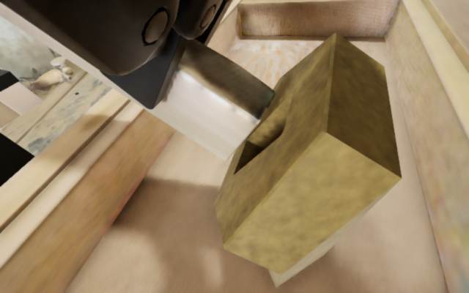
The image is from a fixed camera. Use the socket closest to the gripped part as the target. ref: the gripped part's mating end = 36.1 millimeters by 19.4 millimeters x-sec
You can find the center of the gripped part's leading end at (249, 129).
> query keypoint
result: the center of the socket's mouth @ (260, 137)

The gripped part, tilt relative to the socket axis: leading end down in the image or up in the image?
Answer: Down
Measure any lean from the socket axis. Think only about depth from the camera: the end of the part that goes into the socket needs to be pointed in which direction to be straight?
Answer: Away from the camera
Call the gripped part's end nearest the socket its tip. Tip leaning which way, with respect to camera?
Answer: Toward the camera.
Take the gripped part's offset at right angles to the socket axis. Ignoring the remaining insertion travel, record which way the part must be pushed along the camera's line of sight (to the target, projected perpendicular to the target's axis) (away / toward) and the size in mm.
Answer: Toward, 6 mm
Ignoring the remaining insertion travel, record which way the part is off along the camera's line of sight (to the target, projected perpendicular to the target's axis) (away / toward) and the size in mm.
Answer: Away, 6 mm
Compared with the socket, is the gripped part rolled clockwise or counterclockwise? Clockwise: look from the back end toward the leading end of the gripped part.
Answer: Clockwise
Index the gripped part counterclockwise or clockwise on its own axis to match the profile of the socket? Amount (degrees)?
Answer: Counterclockwise, 3°
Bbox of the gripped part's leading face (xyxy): [225, 87, 279, 162]
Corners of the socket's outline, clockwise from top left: (294, 88), (282, 134), (233, 175), (247, 139)
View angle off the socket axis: 76°
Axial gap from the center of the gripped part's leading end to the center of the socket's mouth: 4 mm
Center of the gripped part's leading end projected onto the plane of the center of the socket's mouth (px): (258, 134)
